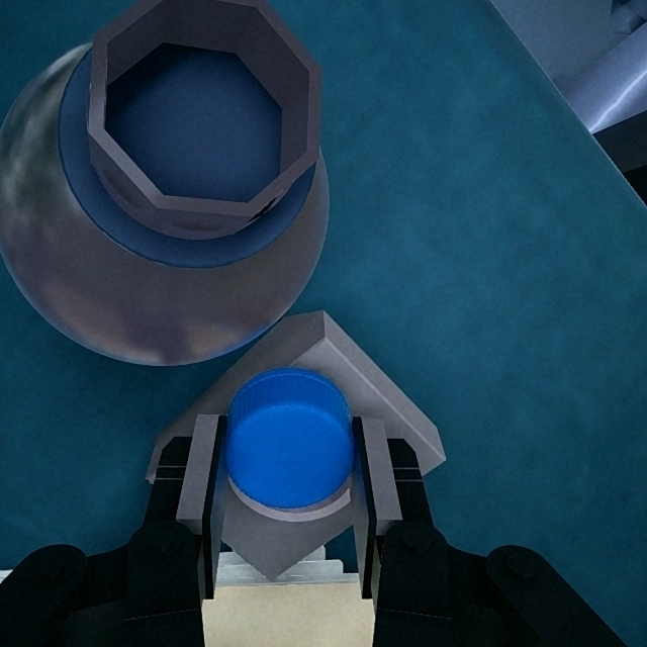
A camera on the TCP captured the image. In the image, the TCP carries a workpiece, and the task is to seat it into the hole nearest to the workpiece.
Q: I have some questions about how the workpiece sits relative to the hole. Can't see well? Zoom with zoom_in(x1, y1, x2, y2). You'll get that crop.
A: zoom_in(180, 210, 530, 560)
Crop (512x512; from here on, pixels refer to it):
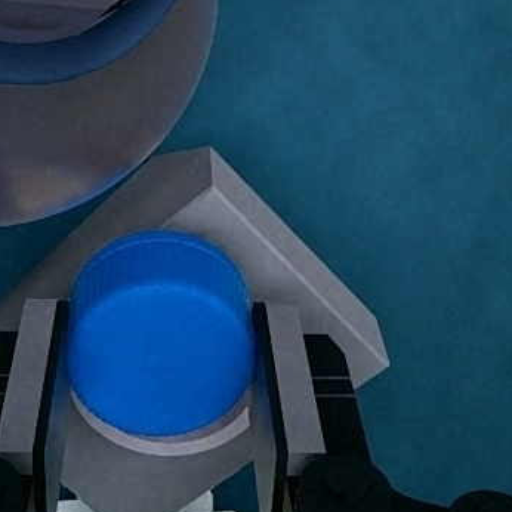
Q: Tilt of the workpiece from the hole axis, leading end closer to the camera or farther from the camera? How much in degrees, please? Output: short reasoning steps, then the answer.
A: If it were straight, the workpiece would be seen about 33° from end-on
It's seen about 33° from end-on
Its tail end leans 33 - 33 = 0°
Answer: 0°
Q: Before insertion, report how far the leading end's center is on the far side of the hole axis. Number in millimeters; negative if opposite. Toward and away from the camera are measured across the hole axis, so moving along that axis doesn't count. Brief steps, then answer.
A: Leading end at x=159, y=307, hole at x=170, y=374
Gap along the axis ≈ 4.0 mm
Pushed straight in, it lands at x=160, y=295
Its miss has a component of 79.0 px closer to the camera
Scale that way ≈ 4.66 px/mm
Offset = 79.0 / 4.66 = 17.0 mm
Answer: -17.0
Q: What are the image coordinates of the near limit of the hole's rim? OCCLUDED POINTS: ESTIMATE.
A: x=172, y=300
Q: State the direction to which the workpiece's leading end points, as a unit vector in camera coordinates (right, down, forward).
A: [-0.05, -0.43, 0.90]
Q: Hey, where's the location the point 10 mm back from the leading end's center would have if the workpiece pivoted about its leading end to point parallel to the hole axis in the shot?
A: x=159, y=341
